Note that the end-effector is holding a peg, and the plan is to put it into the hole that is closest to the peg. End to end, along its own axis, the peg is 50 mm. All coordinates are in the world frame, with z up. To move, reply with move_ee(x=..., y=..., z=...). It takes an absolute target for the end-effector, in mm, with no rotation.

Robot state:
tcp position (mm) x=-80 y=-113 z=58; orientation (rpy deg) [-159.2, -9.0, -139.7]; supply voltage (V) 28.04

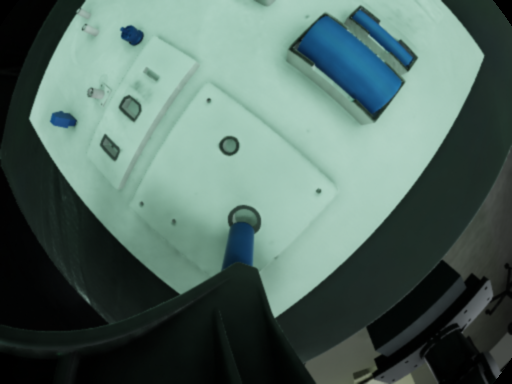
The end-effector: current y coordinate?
-113 mm

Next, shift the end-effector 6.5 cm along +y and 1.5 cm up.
move_ee(x=-80, y=-48, z=73)

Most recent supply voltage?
28.04 V
